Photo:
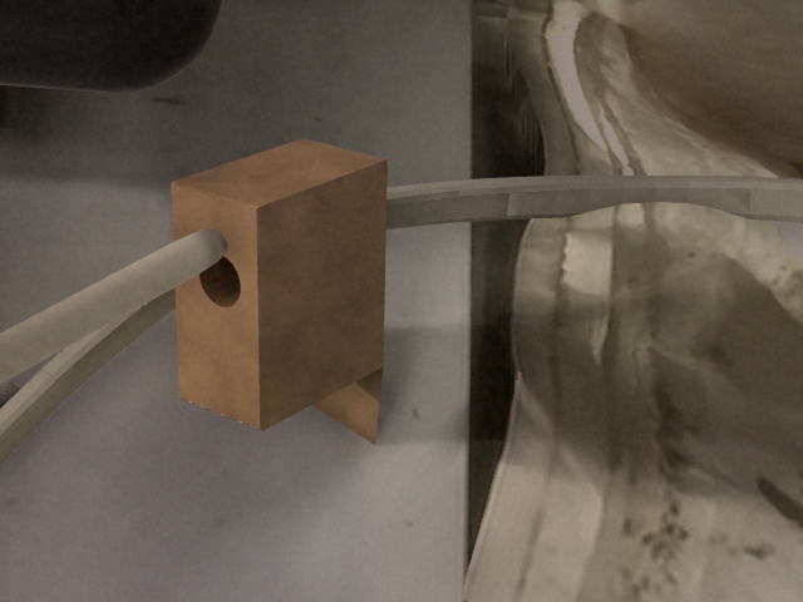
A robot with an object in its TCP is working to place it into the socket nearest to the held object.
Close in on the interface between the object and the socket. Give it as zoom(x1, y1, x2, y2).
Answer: zoom(100, 110, 370, 380)
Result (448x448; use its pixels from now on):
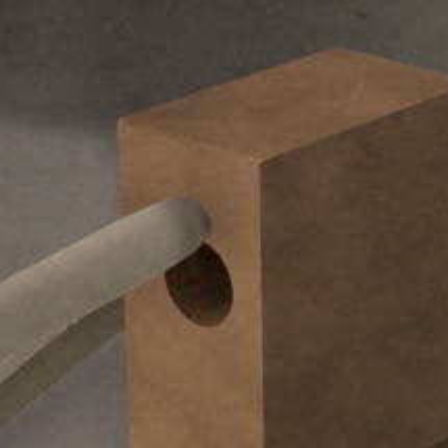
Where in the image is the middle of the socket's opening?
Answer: (198, 282)
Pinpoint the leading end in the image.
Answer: (201, 213)
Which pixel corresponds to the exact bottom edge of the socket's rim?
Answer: (216, 326)
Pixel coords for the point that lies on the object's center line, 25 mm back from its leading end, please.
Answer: (26, 307)
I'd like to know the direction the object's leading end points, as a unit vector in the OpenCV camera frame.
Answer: [0.64, -0.41, 0.65]
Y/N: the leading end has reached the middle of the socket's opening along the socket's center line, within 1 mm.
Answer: Yes
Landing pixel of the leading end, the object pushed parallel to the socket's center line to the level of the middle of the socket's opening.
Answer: (206, 211)
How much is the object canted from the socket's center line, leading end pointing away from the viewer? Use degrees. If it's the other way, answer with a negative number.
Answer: -7
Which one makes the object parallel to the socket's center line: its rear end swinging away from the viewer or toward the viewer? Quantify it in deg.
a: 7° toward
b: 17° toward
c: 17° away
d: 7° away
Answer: a
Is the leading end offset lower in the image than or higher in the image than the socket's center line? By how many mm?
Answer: Higher, 6.9 mm
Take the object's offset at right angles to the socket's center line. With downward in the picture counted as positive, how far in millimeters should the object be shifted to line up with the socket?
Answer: +6.9 mm
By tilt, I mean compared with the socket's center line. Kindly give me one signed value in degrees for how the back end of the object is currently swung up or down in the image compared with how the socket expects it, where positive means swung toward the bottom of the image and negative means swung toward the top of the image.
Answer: +6°
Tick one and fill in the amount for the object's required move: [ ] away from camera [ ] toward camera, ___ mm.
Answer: Away from camera, 5.5 mm
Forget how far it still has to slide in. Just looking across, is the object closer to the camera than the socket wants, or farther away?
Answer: closer
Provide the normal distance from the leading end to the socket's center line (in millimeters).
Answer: 8.8 mm
